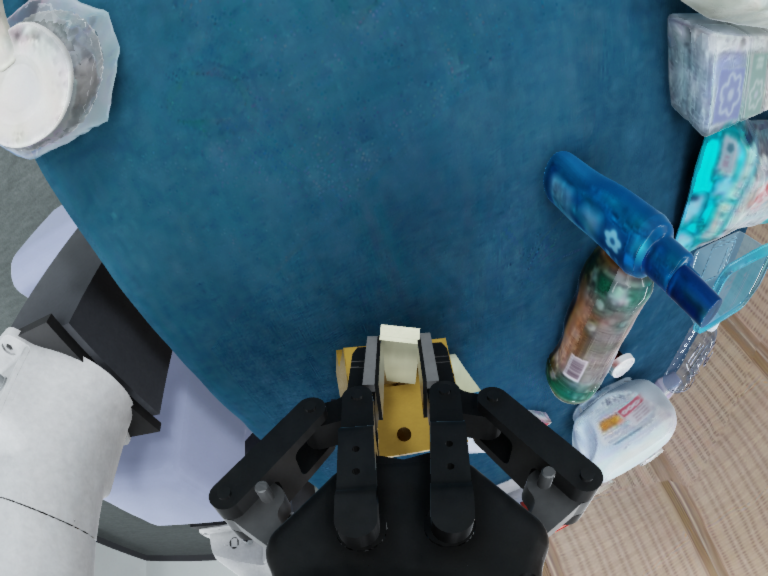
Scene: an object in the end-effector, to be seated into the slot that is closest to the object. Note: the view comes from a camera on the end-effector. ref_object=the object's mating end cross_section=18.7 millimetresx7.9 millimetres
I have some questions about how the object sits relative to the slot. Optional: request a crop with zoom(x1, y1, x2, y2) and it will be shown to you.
zoom(360, 320, 470, 430)
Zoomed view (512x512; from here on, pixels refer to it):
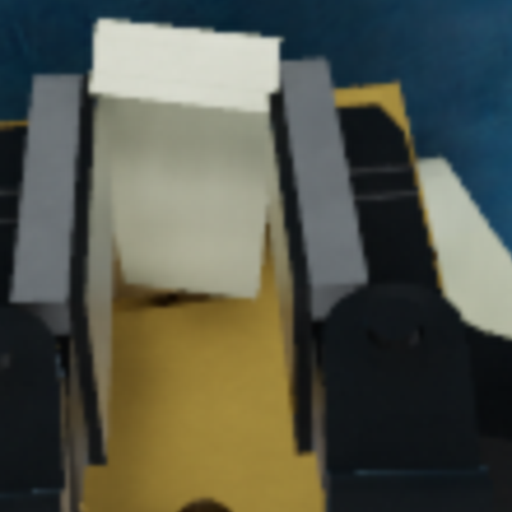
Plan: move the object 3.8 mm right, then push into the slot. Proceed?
Not yet. That move goes the wrong way. Swing the object's tail end 13 degrees right, pivoting on its leading end. Roll it 17 degrees counterclockwise, as seen from its tail end. Shift the object 3.8 mm left. Then guide it straight in.
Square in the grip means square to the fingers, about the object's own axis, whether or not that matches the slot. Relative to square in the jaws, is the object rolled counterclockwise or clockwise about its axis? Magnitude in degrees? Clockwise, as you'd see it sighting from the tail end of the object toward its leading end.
10 degrees clockwise
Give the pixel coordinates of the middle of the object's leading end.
[194, 264]
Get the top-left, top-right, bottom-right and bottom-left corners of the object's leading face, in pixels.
[132, 230], [263, 245], [257, 298], [124, 283]
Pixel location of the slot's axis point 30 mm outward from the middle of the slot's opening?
[205, 216]
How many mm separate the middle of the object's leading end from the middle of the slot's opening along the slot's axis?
5.4 mm
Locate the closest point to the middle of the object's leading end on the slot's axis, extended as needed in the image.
[168, 265]
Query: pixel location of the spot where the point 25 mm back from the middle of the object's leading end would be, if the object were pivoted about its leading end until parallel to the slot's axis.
[234, 214]
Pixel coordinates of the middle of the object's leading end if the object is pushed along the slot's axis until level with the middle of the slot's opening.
[186, 274]
